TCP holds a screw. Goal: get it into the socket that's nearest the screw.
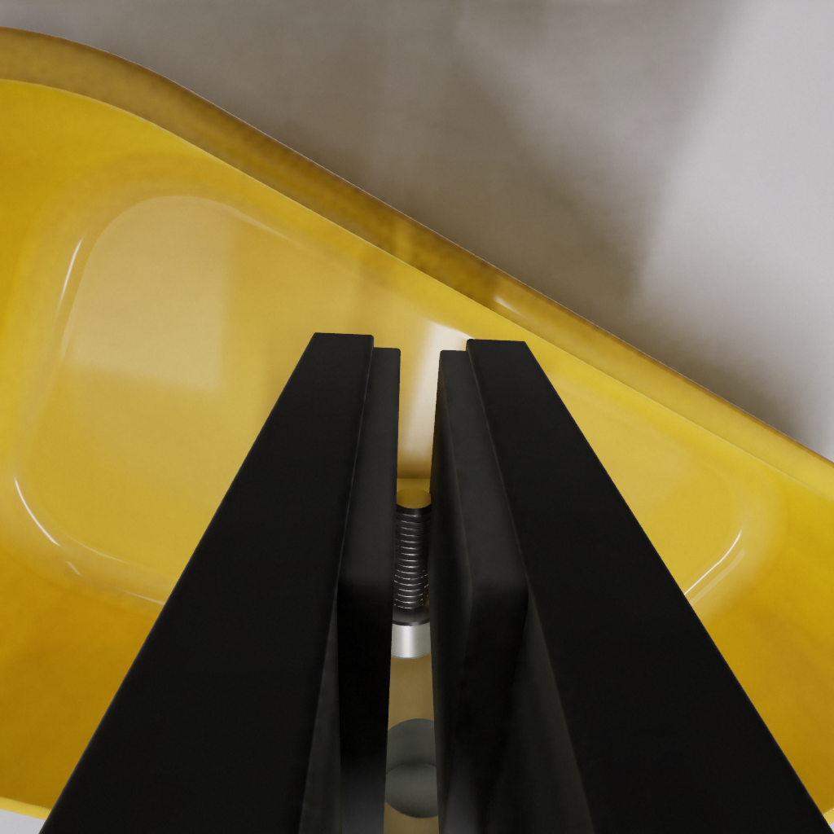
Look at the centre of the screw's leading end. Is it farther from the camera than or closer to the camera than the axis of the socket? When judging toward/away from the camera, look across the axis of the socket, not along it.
Closer

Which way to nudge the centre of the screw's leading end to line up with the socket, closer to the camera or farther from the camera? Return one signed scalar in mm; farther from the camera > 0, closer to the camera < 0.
1

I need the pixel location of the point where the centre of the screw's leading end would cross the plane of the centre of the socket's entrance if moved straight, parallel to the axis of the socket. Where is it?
(398, 768)

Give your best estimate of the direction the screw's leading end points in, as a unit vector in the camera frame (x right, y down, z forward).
[-0.05, 0.92, 0.38]

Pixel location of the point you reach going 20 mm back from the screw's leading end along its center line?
(412, 503)

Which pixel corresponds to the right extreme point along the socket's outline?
(470, 768)

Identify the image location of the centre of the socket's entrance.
(421, 764)

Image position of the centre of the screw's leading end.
(405, 633)

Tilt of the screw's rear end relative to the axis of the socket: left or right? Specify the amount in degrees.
0°

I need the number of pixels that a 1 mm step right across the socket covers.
6.3

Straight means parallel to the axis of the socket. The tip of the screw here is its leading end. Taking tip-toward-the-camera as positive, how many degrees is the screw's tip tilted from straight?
5 degrees

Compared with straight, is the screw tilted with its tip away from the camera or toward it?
It's tilted with its tip toward the camera.

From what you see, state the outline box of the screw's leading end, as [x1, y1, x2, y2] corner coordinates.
[369, 608, 441, 661]
